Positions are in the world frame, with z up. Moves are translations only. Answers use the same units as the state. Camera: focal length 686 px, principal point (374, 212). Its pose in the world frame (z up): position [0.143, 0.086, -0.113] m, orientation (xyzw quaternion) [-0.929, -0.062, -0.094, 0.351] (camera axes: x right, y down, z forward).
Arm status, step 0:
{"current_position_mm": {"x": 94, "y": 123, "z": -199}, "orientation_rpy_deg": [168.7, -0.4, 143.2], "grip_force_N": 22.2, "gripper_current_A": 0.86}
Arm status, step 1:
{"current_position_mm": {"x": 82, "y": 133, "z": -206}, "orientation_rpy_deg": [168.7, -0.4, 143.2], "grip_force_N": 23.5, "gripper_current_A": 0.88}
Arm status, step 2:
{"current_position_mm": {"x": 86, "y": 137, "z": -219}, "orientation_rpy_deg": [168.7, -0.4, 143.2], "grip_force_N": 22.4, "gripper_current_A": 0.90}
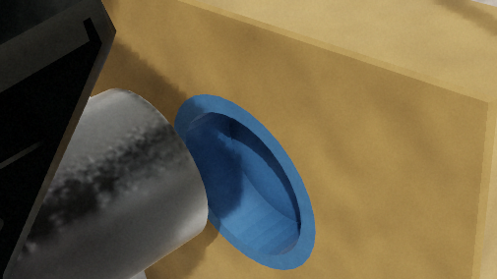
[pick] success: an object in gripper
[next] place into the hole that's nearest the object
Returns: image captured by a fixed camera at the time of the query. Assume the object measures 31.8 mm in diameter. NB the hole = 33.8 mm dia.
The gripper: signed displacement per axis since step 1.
{"x": 4, "y": 4, "z": -13}
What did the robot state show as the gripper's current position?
{"x": 86, "y": 137, "z": -219}
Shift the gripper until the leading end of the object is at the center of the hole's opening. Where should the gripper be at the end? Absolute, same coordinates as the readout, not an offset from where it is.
{"x": 103, "y": 142, "z": -226}
